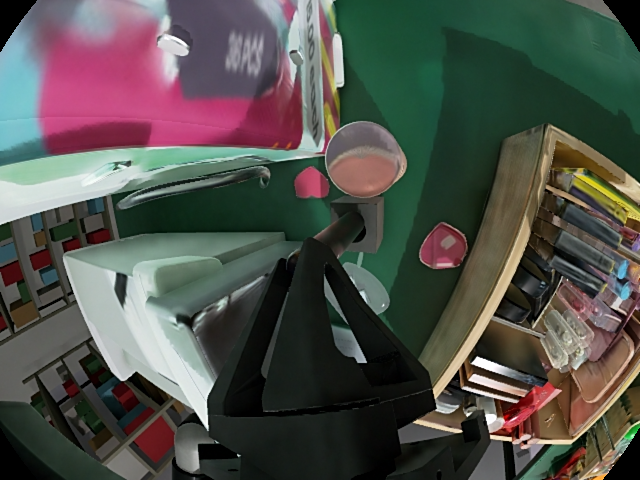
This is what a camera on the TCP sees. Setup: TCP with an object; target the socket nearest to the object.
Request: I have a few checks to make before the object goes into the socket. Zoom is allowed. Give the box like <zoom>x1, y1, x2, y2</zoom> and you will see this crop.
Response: <zoom>300, 180, 400, 280</zoom>
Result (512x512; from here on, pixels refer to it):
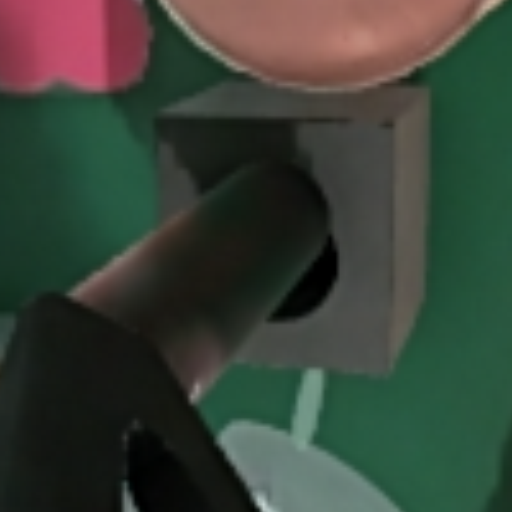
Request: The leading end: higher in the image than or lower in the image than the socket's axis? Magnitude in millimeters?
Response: 7.5 mm higher
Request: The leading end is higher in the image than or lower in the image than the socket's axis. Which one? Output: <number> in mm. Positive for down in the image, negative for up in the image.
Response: -7.5
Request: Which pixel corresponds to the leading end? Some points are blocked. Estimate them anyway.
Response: (274, 216)
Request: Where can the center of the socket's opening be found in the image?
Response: (275, 260)
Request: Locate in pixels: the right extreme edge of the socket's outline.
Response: (338, 266)
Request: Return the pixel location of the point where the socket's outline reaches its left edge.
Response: (213, 254)
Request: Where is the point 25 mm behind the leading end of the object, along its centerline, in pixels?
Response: (233, 255)
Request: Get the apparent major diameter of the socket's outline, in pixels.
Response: 128
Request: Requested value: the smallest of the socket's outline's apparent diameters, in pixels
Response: 119
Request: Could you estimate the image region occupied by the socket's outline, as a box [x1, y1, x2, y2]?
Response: [213, 197, 338, 321]
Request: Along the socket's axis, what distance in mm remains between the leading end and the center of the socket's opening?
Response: 1.1 mm
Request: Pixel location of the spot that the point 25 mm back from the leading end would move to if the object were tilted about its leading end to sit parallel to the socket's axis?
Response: (233, 255)
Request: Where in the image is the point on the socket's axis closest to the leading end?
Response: (273, 262)
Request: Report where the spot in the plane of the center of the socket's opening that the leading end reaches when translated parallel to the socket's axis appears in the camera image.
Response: (276, 214)
